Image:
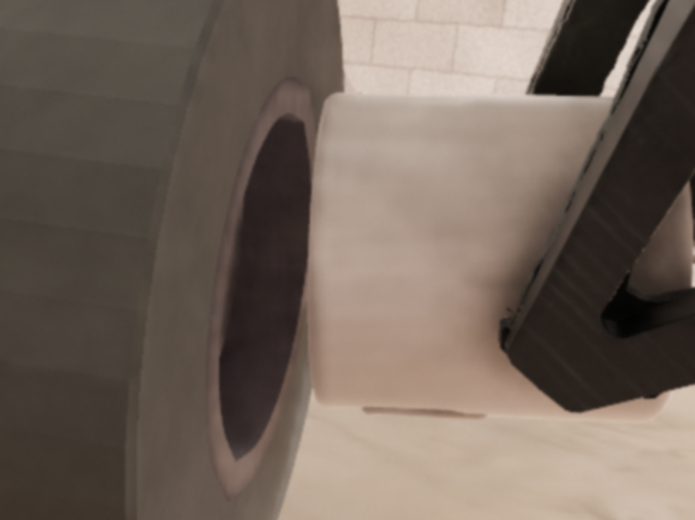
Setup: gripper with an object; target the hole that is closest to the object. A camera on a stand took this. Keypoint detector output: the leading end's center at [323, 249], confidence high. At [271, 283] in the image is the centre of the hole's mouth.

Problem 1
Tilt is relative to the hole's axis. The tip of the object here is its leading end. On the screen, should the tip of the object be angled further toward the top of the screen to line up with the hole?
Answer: Yes
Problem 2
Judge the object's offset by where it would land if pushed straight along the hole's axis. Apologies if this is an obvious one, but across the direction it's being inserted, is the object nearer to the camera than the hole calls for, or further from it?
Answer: further
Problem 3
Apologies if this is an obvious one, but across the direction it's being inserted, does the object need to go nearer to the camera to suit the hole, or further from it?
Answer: nearer
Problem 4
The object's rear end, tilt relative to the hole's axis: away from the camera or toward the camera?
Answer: away
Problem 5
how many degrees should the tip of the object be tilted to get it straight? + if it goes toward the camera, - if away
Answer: -5°
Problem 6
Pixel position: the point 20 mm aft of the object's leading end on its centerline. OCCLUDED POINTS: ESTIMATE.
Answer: [474, 254]
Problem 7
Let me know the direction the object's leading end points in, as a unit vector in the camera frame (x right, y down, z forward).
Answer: [-1.00, -0.03, 0.06]
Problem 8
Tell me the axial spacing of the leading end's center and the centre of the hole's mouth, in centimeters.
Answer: 0.49
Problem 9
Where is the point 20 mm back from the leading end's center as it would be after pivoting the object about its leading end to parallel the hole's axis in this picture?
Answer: [473, 269]
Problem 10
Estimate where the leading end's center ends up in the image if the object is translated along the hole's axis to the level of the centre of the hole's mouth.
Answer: [287, 244]
